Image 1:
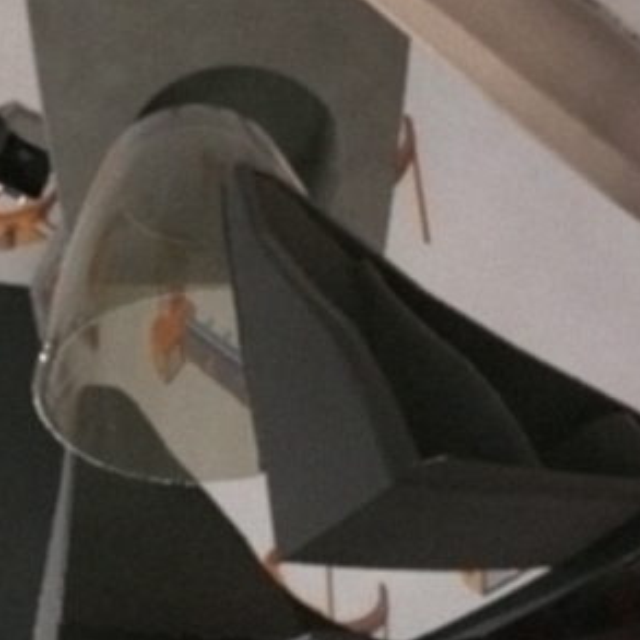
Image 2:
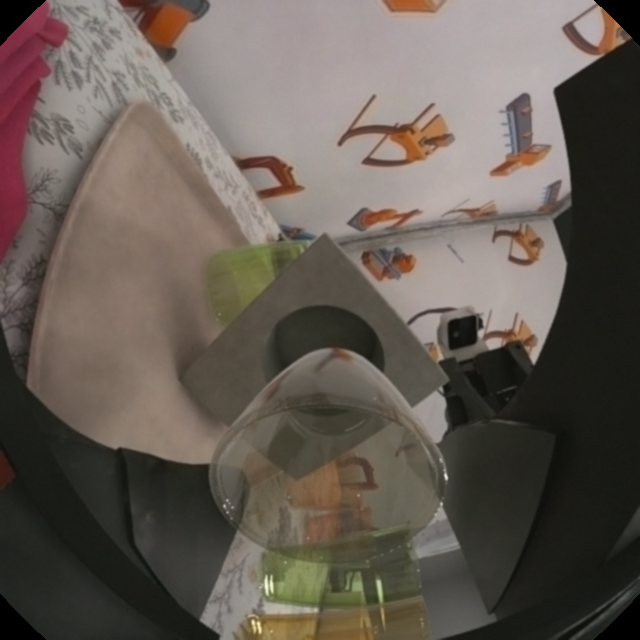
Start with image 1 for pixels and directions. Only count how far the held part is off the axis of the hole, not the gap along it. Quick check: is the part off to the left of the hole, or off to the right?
It's off to the left.
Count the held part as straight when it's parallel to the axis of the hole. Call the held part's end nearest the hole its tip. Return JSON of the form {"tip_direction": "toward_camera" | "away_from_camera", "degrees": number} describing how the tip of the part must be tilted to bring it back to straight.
{"tip_direction": "away_from_camera", "degrees": 3}
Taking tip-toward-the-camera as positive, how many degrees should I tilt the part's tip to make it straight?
-3 degrees
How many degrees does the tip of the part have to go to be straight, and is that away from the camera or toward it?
3°, away from the camera
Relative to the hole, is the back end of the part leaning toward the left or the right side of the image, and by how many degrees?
Toward the right side, 4 degrees
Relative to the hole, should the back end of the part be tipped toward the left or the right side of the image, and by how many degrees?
Toward the left side, 4 degrees
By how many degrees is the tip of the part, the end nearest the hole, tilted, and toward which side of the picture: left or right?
4° to the left
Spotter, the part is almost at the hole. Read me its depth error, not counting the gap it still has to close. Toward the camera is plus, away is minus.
+2 mm
